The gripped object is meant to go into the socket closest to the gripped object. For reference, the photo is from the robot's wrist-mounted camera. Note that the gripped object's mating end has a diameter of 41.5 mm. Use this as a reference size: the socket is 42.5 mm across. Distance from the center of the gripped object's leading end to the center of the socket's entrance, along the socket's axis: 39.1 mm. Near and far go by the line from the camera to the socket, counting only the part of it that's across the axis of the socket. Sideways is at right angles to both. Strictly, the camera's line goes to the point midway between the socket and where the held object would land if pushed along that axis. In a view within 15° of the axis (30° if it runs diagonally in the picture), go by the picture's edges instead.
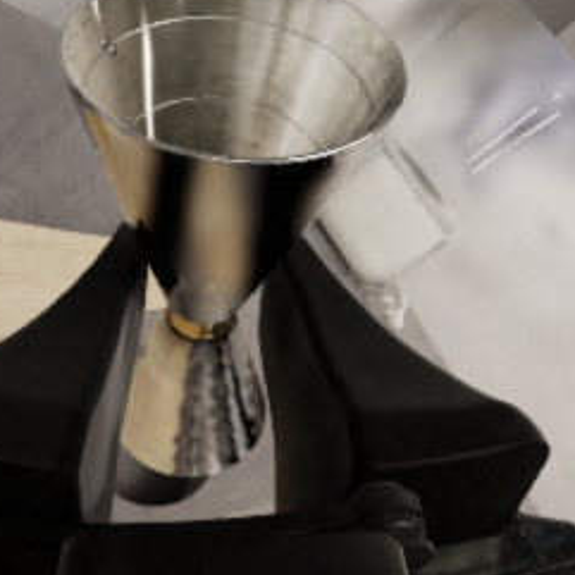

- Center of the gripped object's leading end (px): (188, 406)
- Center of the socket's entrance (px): (151, 444)
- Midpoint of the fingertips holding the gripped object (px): (205, 260)
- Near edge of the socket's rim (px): (113, 493)
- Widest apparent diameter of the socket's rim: 132 px
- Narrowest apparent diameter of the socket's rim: 117 px
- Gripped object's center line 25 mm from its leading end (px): (194, 364)
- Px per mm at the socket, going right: 3.1
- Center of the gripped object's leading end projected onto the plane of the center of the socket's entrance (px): (157, 447)
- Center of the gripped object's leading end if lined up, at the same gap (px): (181, 402)
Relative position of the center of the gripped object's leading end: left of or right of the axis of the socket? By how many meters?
0.0022 m right
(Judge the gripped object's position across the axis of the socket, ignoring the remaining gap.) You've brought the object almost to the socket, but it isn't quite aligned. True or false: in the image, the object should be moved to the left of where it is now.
True
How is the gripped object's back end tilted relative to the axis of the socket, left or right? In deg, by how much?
11 deg left
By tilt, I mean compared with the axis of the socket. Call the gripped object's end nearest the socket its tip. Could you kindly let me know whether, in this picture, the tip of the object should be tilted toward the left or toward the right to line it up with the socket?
The tip should be tilted toward the left.
